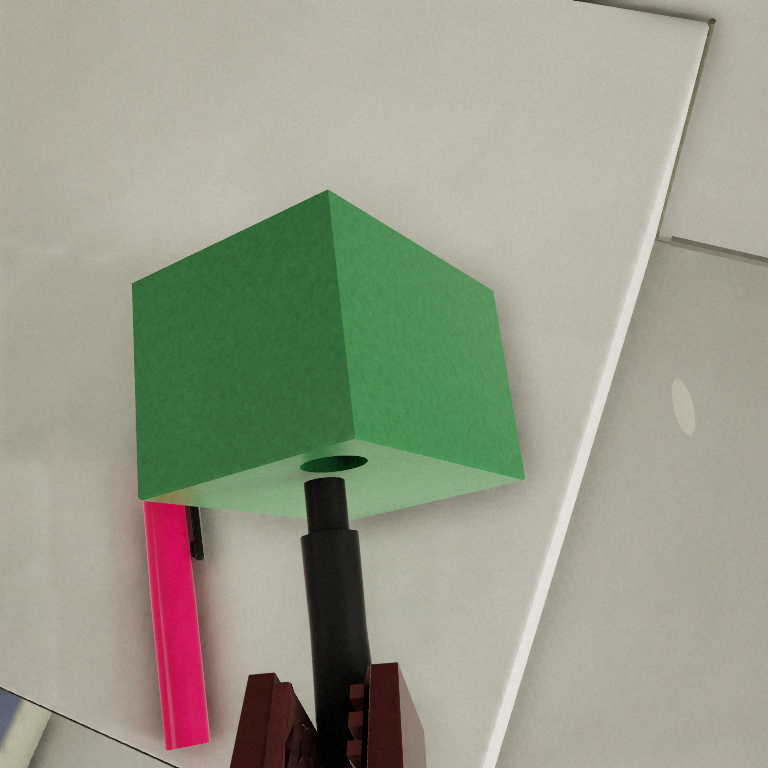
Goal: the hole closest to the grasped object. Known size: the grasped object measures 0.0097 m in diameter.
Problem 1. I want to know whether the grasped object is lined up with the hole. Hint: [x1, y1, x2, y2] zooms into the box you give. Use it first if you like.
[170, 380, 500, 710]
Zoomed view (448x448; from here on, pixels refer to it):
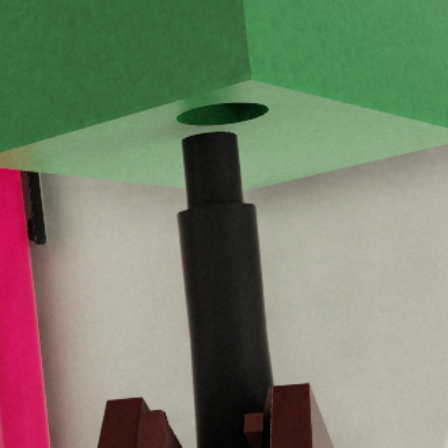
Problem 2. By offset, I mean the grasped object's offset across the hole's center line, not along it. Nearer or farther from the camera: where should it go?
nearer
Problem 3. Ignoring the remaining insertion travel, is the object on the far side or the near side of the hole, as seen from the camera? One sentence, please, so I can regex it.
It is on the far side.
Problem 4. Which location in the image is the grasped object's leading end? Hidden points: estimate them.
(209, 138)
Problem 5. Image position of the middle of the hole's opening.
(222, 114)
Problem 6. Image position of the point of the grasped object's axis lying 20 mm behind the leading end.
(225, 302)
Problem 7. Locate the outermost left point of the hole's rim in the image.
(175, 119)
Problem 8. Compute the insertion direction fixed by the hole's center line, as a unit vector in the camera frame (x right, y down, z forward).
[-0.12, -0.94, 0.31]
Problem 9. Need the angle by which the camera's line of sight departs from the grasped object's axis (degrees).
77
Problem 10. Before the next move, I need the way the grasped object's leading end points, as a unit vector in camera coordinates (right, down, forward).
[-0.12, -0.94, 0.32]
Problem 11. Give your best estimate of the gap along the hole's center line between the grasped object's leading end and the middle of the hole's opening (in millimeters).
2.1
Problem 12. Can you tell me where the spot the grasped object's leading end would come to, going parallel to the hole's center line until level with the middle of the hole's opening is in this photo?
(207, 122)
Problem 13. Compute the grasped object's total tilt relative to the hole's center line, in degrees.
1
